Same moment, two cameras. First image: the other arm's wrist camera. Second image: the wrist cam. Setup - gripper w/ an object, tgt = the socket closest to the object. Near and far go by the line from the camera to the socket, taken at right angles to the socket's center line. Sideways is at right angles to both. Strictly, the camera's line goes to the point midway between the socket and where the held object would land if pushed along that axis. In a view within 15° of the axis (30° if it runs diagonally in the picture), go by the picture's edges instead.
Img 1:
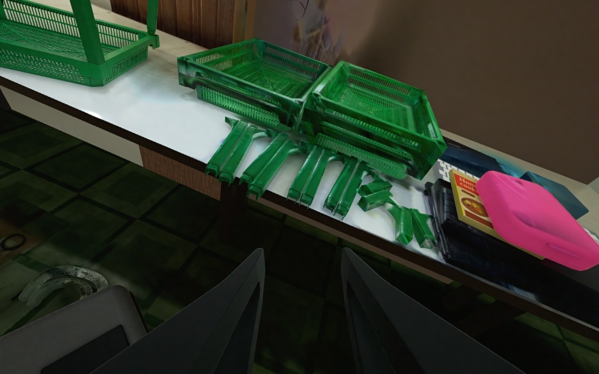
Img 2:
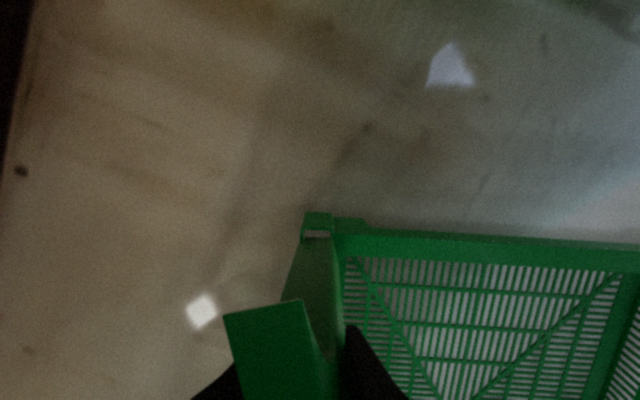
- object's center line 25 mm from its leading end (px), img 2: [318, 265]
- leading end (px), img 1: [151, 33]
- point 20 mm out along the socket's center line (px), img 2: [314, 259]
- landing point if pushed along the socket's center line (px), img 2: [319, 250]
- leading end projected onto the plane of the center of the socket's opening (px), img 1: [151, 34]
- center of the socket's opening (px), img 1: [153, 34]
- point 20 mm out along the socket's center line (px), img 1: [152, 25]
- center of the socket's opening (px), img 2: [316, 243]

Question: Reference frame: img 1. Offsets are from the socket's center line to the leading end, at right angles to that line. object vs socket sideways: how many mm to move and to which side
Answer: 4.9 mm, right

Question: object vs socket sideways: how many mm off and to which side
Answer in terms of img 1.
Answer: 4.9 mm, left

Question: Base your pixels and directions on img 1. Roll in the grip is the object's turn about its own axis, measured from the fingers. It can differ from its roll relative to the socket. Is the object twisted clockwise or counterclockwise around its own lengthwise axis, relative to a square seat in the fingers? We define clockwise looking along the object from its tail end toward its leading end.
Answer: counterclockwise
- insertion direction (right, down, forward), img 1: [-0.25, 0.72, 0.64]
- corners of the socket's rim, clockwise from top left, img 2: [302, 229], [331, 231], [329, 257], [301, 255]

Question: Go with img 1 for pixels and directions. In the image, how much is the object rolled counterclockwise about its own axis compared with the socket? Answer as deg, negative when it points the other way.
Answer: 16
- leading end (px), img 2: [319, 252]
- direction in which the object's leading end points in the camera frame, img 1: [-0.43, 0.68, 0.59]
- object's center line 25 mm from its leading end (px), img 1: [151, 22]
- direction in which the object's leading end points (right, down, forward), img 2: [0.02, -0.13, 0.99]

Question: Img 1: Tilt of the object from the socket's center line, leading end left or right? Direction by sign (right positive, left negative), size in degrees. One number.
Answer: -10

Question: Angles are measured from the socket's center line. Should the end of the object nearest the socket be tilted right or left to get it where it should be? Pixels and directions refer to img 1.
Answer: right

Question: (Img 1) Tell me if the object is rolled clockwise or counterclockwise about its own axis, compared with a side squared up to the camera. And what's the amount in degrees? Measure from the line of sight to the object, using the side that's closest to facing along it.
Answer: Hard to tell from this view: probably between 17° clockwise and 45° counterclockwise. I'd look again from closer, or from another side.
